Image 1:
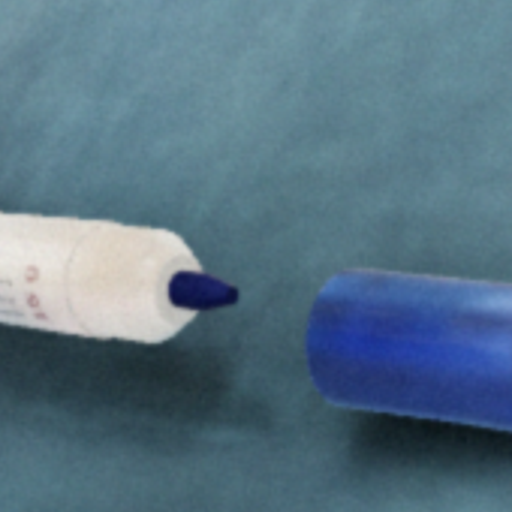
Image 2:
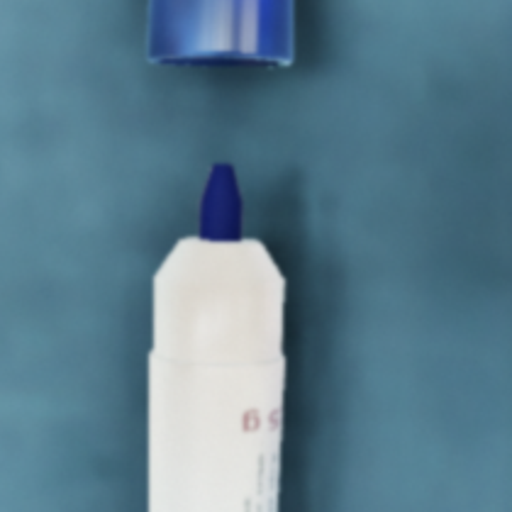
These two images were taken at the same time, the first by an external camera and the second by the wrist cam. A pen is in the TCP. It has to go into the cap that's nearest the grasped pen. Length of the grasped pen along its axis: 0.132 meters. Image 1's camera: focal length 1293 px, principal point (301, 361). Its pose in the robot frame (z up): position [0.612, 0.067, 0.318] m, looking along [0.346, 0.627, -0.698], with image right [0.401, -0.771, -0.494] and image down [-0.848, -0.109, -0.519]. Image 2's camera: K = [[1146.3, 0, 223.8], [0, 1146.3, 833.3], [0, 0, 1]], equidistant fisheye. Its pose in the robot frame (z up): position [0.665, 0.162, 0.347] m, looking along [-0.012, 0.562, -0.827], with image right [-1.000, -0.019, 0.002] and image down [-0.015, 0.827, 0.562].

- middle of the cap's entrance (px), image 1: (347, 337)
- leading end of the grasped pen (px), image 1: (232, 295)
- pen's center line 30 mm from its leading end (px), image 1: (55, 274)
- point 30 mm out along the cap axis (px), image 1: (154, 313)
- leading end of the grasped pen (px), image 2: (222, 164)
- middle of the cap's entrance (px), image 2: (219, 61)
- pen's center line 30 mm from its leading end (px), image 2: (214, 443)
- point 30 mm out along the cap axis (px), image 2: (214, 329)
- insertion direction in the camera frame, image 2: [0.02, -0.83, -0.56]
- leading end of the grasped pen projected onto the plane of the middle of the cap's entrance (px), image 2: (224, 56)
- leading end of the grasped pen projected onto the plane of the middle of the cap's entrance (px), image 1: (312, 303)
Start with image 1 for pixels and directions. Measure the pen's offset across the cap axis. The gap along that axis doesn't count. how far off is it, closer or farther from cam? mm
closer, 7 mm
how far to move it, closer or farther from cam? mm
farther, 7 mm
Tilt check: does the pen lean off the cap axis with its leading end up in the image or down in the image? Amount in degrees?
down, 1°
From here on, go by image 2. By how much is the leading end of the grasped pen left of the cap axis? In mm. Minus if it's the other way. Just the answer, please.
-1
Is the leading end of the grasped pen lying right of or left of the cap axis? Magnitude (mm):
right, 1 mm
